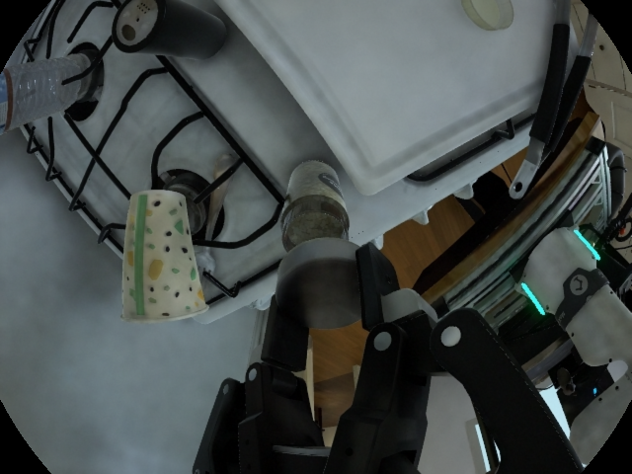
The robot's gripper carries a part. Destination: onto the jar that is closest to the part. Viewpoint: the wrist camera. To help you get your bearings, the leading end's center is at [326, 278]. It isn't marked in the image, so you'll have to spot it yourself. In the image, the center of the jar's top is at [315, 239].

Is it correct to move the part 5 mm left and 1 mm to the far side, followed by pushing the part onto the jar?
No. Swing the part's rear end 2° to the far side, pivoting on its leading end. Then make that move, and guide it straight on.
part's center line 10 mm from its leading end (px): [327, 293]
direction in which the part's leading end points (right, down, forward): [-0.01, -0.53, 0.85]
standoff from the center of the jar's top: 33 mm
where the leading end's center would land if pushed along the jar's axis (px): [323, 238]
